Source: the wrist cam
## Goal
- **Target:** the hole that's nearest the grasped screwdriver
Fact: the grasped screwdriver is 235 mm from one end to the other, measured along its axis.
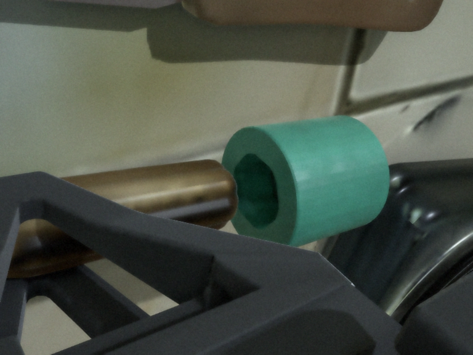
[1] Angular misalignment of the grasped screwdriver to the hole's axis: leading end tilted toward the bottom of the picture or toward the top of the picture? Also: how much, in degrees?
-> 2 degrees down

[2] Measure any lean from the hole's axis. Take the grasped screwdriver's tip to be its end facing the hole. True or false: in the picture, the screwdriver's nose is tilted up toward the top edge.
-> False

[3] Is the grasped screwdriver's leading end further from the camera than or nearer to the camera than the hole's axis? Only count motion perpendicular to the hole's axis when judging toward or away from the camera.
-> further

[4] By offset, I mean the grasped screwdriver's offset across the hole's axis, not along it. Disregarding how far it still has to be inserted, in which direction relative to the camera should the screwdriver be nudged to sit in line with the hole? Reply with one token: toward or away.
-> toward

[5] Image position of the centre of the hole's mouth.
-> [254, 191]

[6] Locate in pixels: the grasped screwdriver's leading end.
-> [230, 191]

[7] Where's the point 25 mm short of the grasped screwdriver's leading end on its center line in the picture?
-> [156, 204]

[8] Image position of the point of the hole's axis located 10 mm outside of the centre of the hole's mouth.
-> [228, 197]

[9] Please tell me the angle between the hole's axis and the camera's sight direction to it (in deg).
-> 56

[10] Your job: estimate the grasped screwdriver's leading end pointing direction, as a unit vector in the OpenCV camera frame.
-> [0.85, -0.14, 0.51]

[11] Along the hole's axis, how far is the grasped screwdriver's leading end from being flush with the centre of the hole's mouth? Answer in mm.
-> 7.4 mm

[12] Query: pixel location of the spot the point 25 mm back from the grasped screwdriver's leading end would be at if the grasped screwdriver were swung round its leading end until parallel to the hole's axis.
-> [158, 206]

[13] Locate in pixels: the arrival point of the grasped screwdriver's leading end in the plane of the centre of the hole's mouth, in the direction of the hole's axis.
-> [249, 187]
